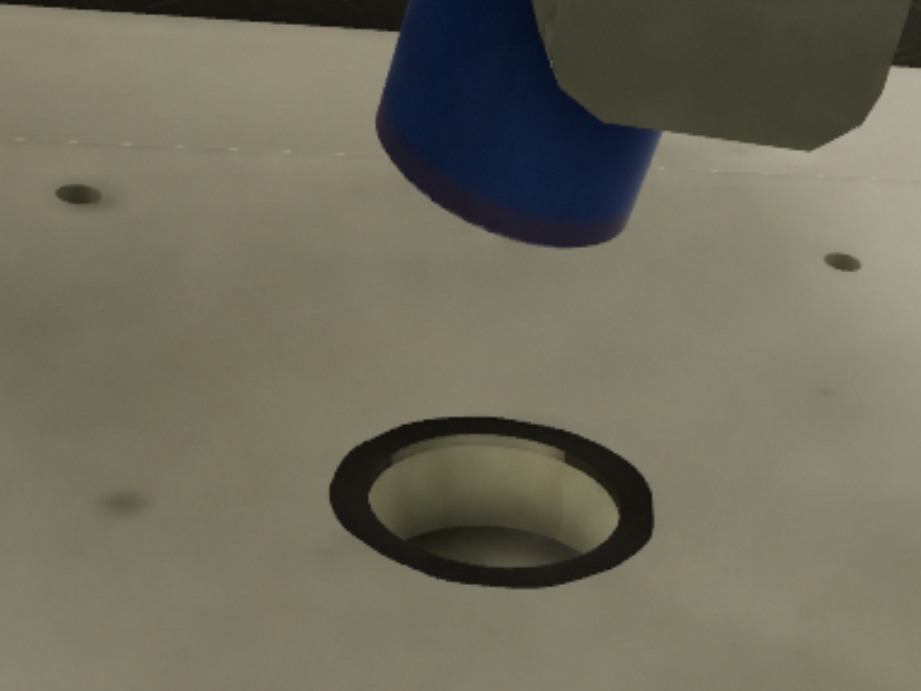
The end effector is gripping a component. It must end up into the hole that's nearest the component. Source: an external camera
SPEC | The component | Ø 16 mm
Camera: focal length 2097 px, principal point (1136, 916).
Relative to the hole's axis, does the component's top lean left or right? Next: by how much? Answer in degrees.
right, 14°
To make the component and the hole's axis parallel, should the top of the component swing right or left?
left
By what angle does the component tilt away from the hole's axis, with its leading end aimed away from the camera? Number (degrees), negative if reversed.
6
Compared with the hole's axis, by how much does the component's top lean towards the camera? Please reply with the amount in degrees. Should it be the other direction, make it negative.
6
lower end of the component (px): (504, 172)
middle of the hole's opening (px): (496, 498)
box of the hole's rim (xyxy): [368, 433, 619, 568]
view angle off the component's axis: 61°
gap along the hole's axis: 24 mm
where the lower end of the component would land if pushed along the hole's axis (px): (494, 498)
